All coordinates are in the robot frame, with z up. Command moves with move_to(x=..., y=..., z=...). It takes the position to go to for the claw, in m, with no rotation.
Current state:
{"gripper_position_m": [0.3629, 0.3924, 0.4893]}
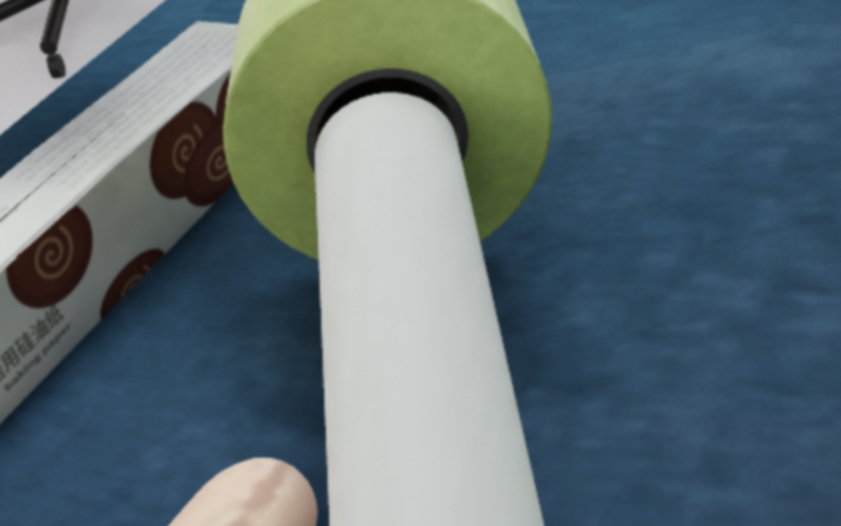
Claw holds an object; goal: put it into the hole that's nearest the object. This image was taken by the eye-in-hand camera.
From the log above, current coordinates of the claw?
[0.3629, 0.3924, 0.4893]

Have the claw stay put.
move_to(x=0.3629, y=0.3924, z=0.4893)
